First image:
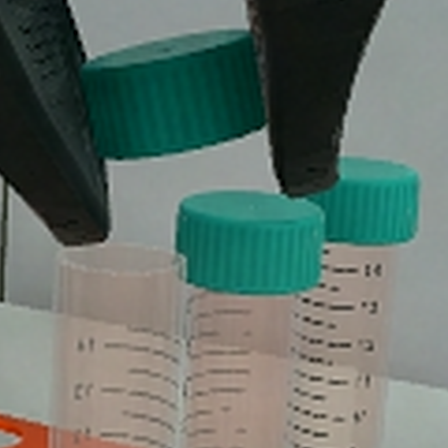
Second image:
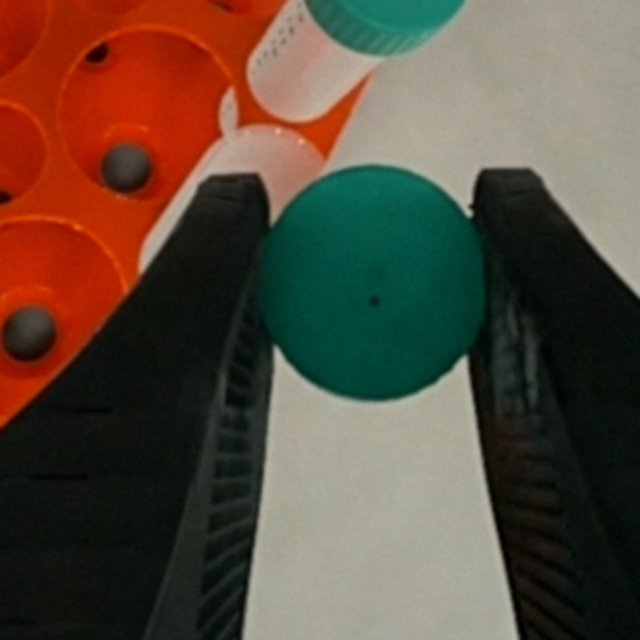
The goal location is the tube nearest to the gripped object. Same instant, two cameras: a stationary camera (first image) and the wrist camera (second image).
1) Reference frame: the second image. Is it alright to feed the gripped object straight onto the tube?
No. Swing the gripped object's back end 14.2 deg to the right, pivoting on its leading end. Shift the gripped object 7.7 mm to the left and 11.4 mm toward the top of the picture. Then slide it straight on.
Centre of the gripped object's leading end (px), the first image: (184, 136)
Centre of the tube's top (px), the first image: (121, 256)
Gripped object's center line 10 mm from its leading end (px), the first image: (167, 52)
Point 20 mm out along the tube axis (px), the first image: (127, 100)
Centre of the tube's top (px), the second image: (264, 196)
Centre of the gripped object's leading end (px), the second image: (371, 287)
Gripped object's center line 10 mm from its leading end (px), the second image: (373, 278)
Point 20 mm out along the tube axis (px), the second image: (301, 164)
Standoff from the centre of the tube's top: 17.8 mm
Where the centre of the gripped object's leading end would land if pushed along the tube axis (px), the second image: (329, 301)
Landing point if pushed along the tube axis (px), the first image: (177, 283)
